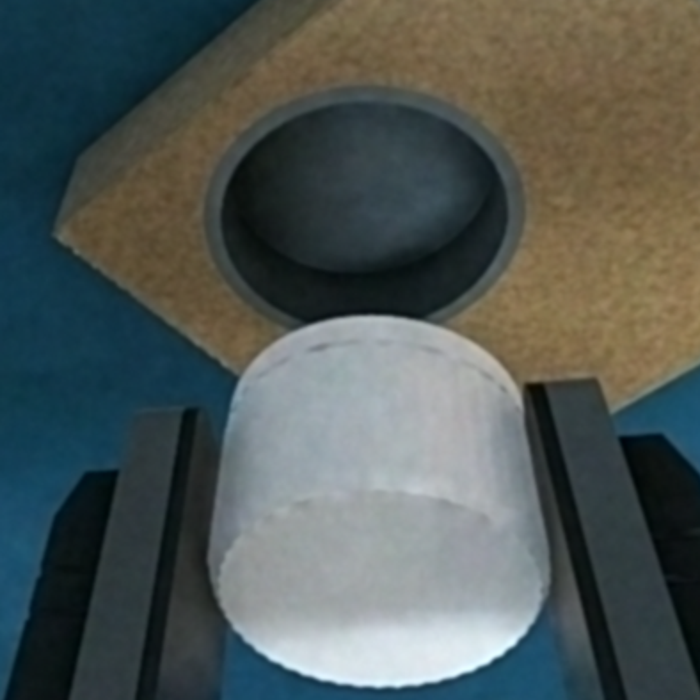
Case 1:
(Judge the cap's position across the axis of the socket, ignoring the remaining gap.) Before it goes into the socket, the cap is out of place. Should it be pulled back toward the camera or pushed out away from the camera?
Pulled back
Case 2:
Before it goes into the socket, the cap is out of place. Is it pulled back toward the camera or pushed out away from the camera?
Pushed out
